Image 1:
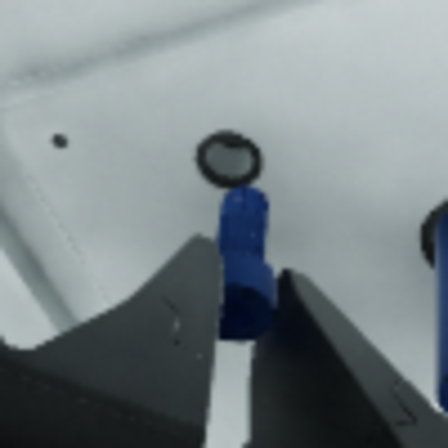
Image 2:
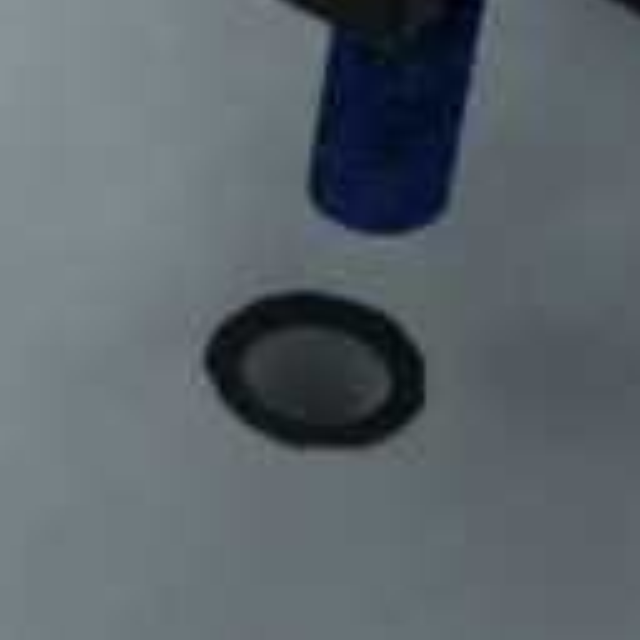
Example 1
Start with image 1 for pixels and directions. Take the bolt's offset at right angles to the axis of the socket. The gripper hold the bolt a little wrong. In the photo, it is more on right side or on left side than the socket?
Right side
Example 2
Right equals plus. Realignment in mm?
-4.5 mm
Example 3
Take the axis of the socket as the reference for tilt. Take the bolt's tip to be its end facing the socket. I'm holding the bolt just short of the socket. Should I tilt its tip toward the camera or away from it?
Toward the camera.
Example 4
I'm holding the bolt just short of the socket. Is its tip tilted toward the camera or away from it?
Away from the camera.
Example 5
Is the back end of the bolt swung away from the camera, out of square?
No
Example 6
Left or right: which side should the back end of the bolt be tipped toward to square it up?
Left
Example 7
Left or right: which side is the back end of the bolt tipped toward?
Right
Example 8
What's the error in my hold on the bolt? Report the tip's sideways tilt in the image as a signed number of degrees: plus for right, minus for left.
-4°
